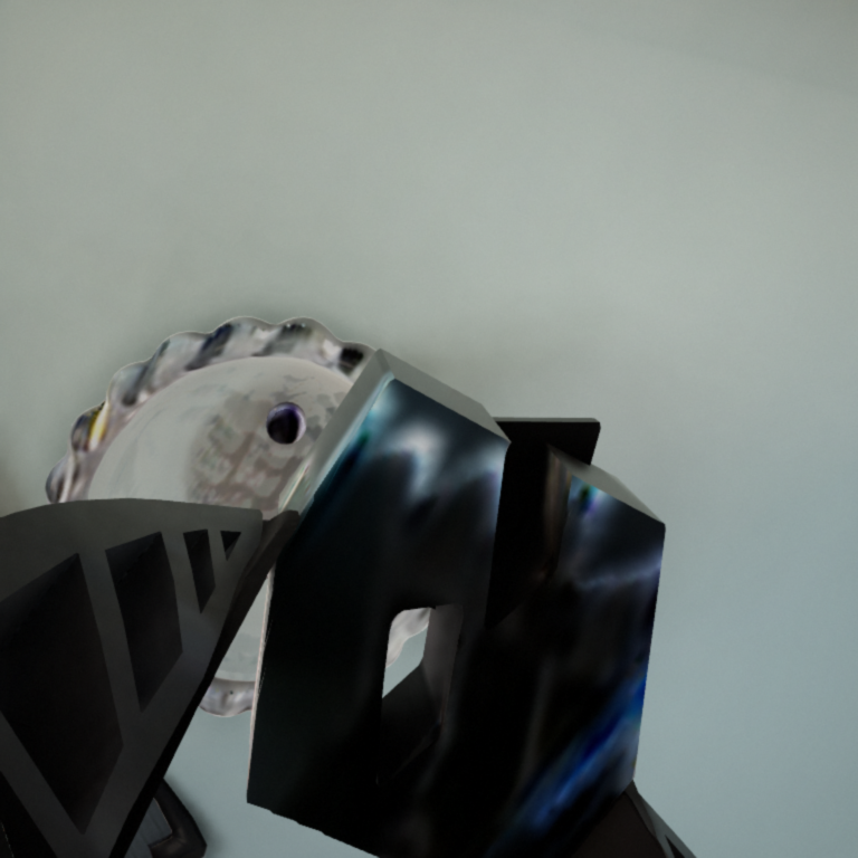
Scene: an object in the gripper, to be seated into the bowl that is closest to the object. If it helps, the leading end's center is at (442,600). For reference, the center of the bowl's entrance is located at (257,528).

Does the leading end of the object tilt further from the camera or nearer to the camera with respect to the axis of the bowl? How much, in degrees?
further, 0.9 degrees
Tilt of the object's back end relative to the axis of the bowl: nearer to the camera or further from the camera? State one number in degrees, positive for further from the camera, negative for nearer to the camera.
-0.9
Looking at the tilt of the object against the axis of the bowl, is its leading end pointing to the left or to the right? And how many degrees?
right, 0.4 degrees
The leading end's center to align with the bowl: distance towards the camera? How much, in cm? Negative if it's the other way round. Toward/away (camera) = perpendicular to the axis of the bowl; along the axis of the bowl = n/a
-2.28
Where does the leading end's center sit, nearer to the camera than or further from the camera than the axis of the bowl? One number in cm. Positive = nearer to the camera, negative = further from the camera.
+2.28
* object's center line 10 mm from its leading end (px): (452,633)
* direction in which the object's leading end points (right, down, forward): [-0.10, -0.21, 0.97]
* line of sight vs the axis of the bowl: 18.5 degrees
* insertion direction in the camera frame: [-0.11, -0.22, 0.97]
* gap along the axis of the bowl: 10.02 cm
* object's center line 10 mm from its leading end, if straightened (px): (453,635)
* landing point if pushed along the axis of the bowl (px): (384,421)
